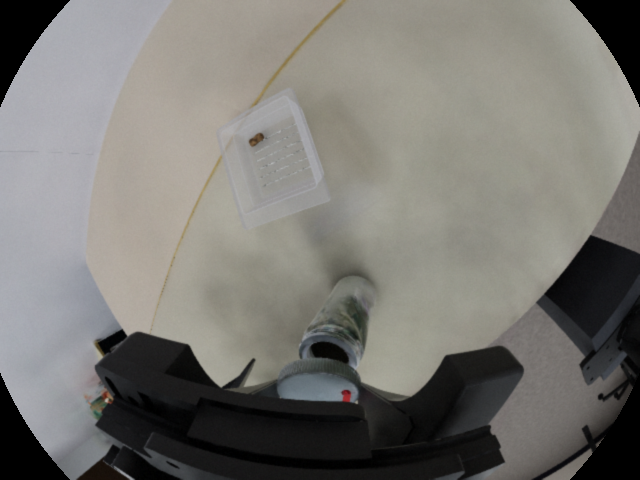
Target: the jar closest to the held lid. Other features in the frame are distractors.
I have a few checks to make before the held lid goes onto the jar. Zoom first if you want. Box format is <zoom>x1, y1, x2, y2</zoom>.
<zoom>240, 280, 400, 440</zoom>
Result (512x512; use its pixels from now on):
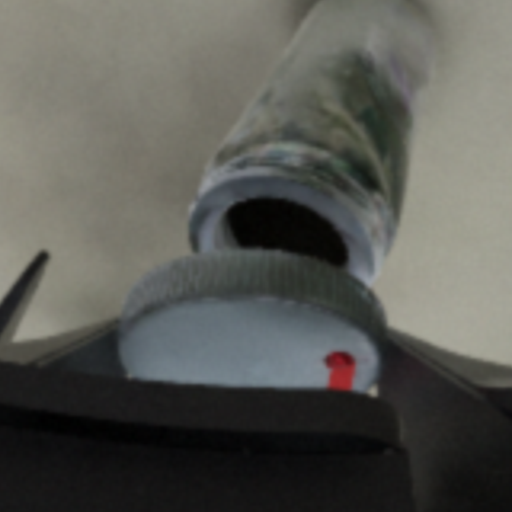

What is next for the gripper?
Tilt the held lid's back end 17° left and 6° closer to the camera, pivoting on its leading end. Move the held lid 1.5 mm left and 2.5 mm farther from the camera. Then push it straight on.
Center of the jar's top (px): [279, 253]
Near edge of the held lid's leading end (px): [293, 250]
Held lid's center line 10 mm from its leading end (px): [251, 365]
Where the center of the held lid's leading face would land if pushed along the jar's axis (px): [288, 249]
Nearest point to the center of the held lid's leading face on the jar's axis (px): [243, 328]
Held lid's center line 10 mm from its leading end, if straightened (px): [237, 358]
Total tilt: 18°
